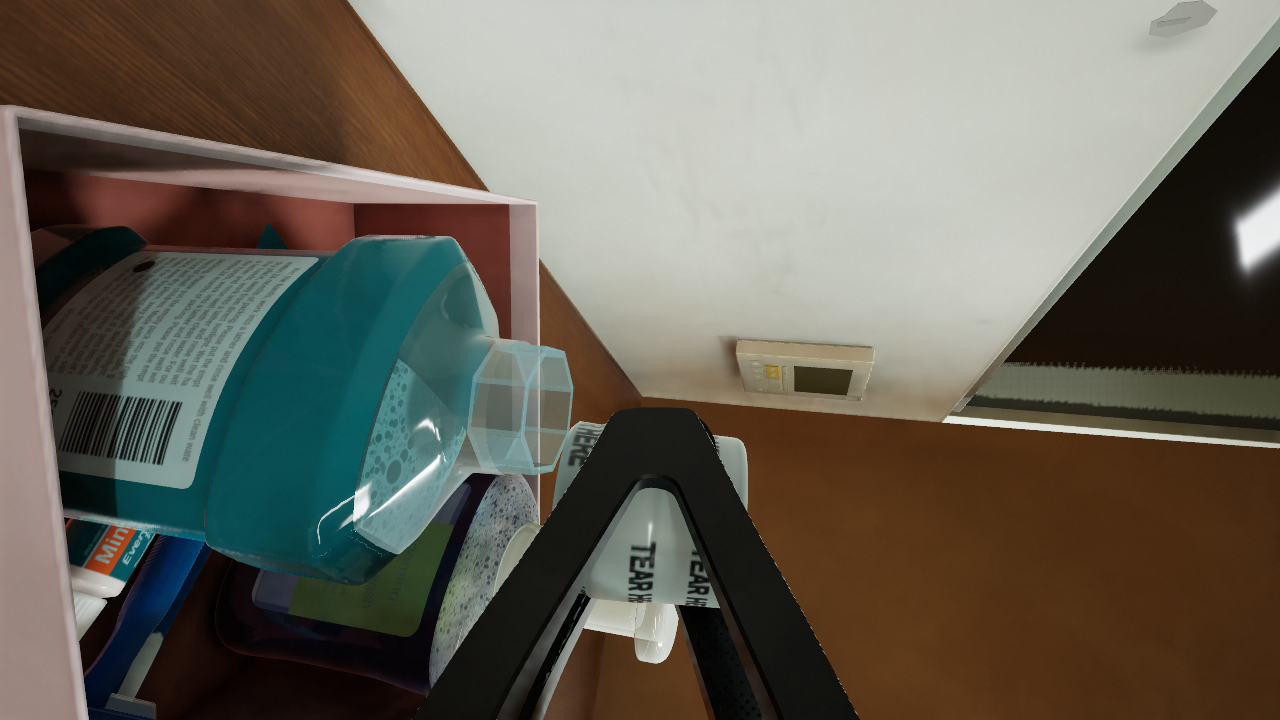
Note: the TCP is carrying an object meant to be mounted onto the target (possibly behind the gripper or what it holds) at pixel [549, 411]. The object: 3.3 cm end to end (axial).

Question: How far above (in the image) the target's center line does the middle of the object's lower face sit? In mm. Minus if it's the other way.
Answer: -17
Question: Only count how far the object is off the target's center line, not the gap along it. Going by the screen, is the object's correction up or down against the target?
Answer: The correction is up on the screen.
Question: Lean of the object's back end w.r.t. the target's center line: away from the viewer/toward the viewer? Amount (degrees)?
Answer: 11° away
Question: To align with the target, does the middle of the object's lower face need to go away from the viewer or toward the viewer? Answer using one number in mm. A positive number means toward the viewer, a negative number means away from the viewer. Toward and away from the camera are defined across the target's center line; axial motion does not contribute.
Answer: -1
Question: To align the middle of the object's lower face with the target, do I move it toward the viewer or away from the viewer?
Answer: away
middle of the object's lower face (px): [565, 503]
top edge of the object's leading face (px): [575, 420]
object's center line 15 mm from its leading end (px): [644, 511]
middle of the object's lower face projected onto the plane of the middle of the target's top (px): [535, 499]
